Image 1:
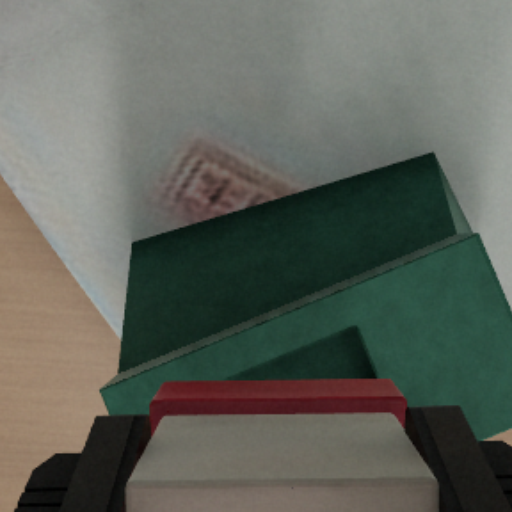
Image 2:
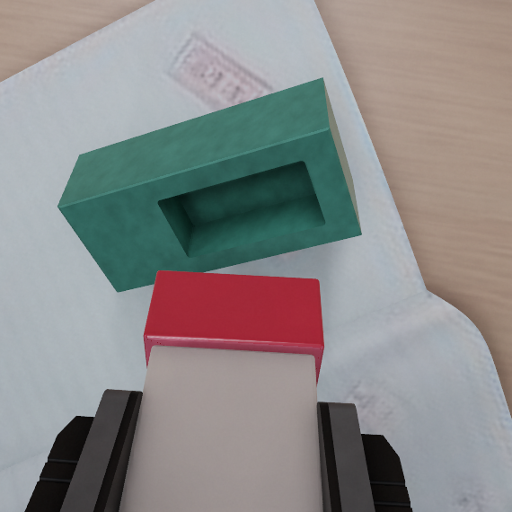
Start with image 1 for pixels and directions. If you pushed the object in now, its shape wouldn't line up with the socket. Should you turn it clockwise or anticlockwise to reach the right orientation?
Turn it anticlockwise.
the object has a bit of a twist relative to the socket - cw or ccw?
cw
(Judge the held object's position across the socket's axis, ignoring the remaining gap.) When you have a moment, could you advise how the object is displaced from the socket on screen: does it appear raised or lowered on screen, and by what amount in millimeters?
Raised, 2.3 mm
